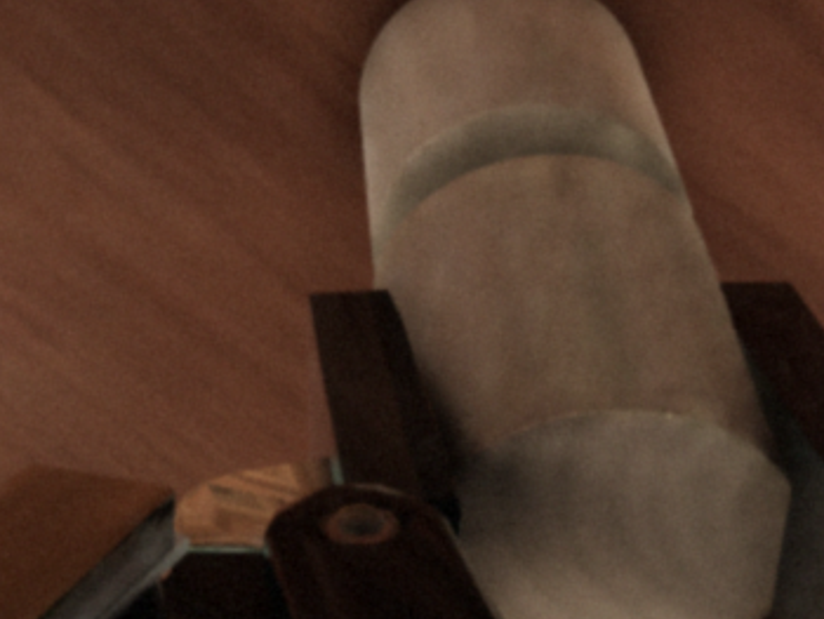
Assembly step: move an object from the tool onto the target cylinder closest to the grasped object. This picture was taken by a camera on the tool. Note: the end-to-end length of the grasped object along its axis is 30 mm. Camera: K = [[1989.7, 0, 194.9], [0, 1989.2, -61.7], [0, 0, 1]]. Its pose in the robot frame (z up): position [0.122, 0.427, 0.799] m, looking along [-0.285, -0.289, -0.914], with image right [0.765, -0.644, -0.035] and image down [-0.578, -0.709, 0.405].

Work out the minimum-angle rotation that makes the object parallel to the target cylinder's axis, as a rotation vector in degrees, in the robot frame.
[-6, 1, 0]
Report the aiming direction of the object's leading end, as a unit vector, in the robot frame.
[0.02, 0.11, -0.99]
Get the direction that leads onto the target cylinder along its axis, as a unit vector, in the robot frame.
[0.00, 0.00, -1.00]
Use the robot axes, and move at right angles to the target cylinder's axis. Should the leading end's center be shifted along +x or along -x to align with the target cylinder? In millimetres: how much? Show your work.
Move right ≈ 0.2 mm, along [0.90, -0.44, 0.00]
Move farther from the camera ≈ 1.6 mm, along [-0.44, -0.90, 0.00]
x: 0.2 × 0.9 + 1.6 × -0.44 = -0.5 mm
Answer: -x, 0.5 mm
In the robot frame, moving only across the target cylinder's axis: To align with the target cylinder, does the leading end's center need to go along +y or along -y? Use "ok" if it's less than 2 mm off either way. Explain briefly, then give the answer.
Move right ≈ 0.2 mm, along [0.90, -0.44, 0.00]
Move farther from the camera ≈ 1.6 mm, along [-0.44, -0.90, 0.00]
y: 0.2 × -0.44 + 1.6 × -0.9 = -1.5 mm
Answer: ok
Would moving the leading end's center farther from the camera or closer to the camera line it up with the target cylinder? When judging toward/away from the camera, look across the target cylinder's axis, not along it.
Farther
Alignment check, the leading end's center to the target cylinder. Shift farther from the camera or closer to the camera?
Farther
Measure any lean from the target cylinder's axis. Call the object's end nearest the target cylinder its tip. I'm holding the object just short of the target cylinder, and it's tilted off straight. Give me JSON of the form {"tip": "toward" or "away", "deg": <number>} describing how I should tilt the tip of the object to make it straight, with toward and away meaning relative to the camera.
{"tip": "away", "deg": 6}
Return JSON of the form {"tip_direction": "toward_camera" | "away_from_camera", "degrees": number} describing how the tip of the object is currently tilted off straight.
{"tip_direction": "toward_camera", "degrees": 6}
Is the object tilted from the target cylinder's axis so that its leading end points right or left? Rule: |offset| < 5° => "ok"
ok
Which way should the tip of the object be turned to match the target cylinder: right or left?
Right
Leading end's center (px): (539, 287)
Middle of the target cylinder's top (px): (533, 247)
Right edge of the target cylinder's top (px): (695, 215)
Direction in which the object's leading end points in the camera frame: [-0.02, -0.49, 0.87]
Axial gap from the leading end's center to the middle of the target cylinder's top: 8.6 mm
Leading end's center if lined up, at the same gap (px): (545, 301)
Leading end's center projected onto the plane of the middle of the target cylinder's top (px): (527, 233)
